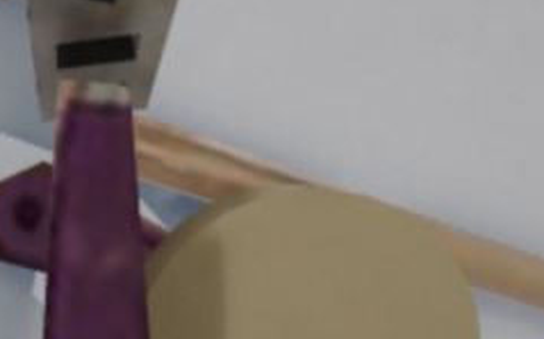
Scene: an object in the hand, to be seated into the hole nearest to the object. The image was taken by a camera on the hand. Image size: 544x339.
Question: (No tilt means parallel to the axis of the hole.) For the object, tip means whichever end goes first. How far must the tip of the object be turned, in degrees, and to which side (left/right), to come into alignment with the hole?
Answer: 6.3 degrees, left
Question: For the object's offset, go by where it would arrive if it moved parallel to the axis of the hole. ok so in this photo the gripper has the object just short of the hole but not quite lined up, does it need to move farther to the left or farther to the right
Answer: farther to the right
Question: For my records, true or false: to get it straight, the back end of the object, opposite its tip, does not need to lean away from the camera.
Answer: False
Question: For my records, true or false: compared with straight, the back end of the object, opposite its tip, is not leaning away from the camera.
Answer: True
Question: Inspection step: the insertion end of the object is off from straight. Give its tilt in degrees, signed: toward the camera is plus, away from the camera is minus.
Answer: -13.2°
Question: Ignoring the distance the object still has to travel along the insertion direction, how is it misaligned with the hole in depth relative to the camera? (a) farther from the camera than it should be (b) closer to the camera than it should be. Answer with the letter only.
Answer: a
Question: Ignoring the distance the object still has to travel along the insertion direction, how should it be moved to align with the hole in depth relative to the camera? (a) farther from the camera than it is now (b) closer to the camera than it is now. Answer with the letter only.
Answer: b
